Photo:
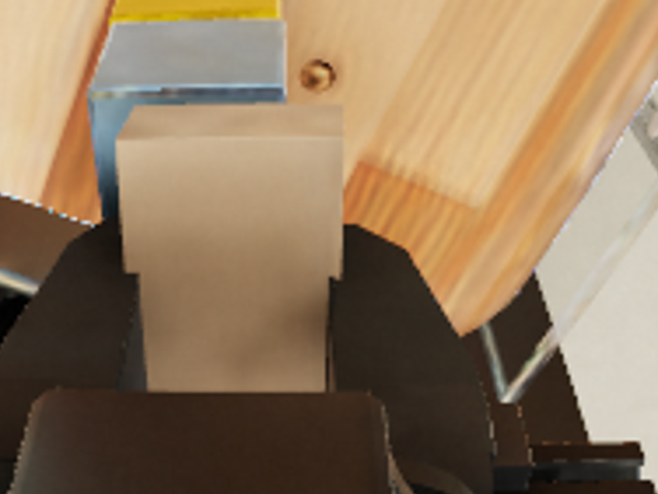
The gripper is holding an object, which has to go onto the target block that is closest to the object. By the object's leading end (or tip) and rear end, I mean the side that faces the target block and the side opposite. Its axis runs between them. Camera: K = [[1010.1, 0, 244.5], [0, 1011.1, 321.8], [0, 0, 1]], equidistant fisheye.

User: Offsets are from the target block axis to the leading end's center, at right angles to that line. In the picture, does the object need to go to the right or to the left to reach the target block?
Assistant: It needs to go to the left.
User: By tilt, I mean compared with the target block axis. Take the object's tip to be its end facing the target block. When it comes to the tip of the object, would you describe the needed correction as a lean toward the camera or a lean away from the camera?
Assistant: Toward
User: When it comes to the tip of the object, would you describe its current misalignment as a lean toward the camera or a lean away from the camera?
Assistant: Away
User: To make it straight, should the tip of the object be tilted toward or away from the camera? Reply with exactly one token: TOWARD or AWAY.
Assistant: TOWARD
